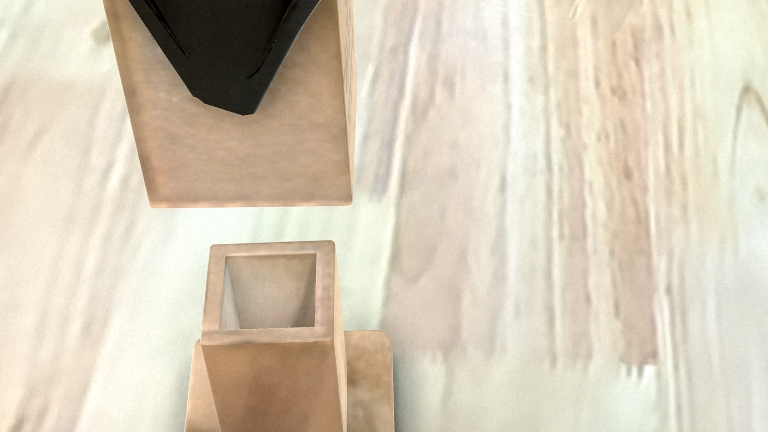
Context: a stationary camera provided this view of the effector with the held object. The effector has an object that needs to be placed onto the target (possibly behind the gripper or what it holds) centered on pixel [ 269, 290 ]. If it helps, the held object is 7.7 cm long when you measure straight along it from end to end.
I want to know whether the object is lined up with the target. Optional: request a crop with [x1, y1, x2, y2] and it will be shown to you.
[70, 2, 500, 432]
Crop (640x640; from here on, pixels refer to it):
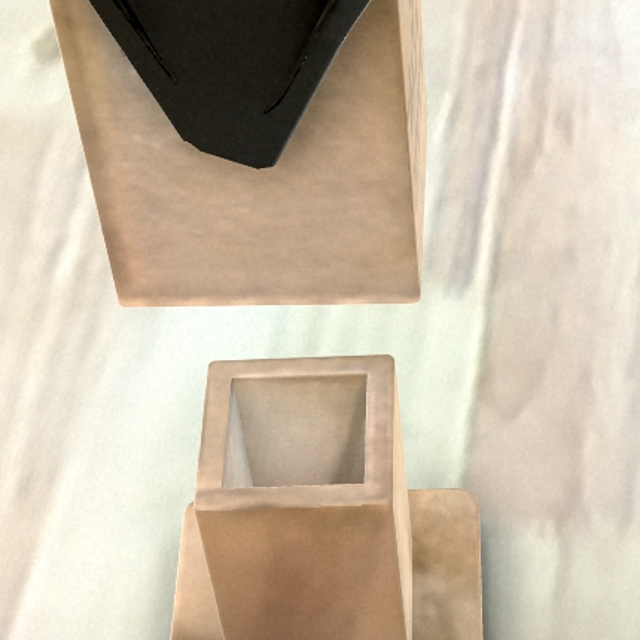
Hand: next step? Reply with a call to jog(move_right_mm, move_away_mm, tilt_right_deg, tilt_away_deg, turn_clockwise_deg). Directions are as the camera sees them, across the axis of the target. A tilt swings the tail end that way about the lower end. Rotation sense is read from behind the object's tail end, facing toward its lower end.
jog(-2.8, -15.7, 0, 0, -1)
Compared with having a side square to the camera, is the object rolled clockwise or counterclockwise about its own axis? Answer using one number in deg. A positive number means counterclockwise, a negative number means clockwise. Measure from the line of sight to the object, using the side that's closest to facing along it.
-10.0
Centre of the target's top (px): (296, 428)
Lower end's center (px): (280, 206)
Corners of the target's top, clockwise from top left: (206, 357), (396, 351), (393, 505), (189, 512)
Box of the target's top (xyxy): [189, 351, 396, 512]
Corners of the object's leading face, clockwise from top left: (154, 116), (428, 112), (421, 305), (117, 309)
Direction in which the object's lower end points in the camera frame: [0.03, 0.69, 0.73]
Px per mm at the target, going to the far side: 4.8
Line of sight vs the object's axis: 47.2 deg
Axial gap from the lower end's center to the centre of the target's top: 33.6 mm
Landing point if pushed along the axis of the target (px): (302, 353)
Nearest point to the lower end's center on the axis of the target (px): (273, 281)
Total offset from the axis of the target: 15.9 mm
